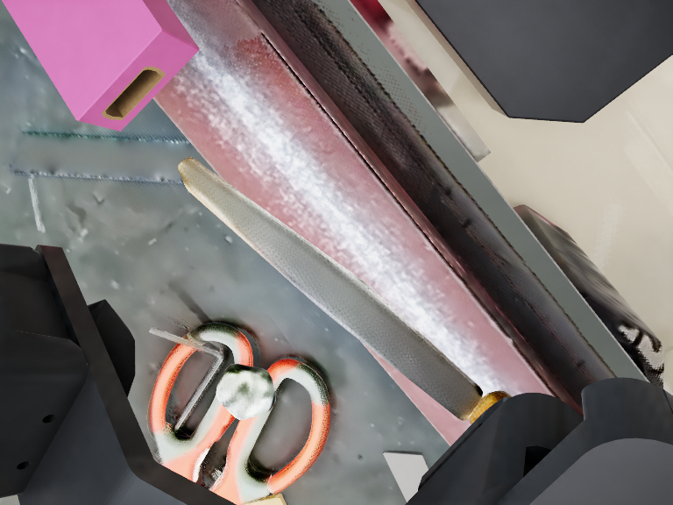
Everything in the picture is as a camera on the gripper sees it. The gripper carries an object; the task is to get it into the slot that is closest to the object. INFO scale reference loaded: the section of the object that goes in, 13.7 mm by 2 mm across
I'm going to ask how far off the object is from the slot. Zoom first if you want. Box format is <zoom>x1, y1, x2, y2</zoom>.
<zoom>20, 0, 420, 400</zoom>
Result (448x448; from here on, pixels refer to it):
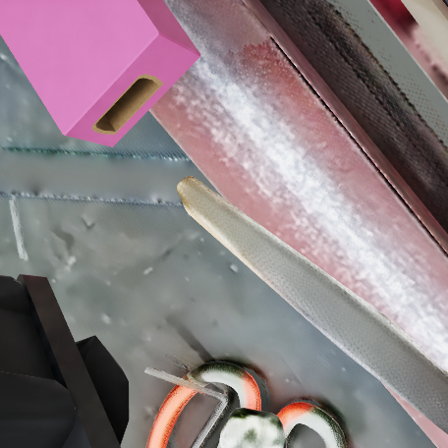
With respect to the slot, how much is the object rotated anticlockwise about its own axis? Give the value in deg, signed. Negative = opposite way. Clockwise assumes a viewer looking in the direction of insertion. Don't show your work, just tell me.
22.5
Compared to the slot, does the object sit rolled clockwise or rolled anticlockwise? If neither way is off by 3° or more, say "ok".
Anticlockwise
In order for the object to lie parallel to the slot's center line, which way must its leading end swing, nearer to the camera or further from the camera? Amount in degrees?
Nearer, 1.5°
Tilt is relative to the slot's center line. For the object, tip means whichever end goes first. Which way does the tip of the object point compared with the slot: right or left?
Left
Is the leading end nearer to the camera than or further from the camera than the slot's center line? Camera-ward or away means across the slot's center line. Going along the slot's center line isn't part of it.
Further
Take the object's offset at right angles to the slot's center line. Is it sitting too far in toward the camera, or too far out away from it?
Too far out away from it
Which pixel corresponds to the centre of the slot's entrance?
[127, 105]
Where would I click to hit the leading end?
[178, 182]
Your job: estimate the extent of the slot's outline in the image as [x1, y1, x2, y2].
[92, 75, 161, 133]
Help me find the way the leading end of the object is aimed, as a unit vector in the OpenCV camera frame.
[-0.77, -0.62, 0.17]
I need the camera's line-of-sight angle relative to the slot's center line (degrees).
55.9°
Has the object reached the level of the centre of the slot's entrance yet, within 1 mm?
No
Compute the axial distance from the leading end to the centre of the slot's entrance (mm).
25 mm
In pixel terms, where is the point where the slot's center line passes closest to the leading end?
[175, 179]
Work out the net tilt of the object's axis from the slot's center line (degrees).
15.8°
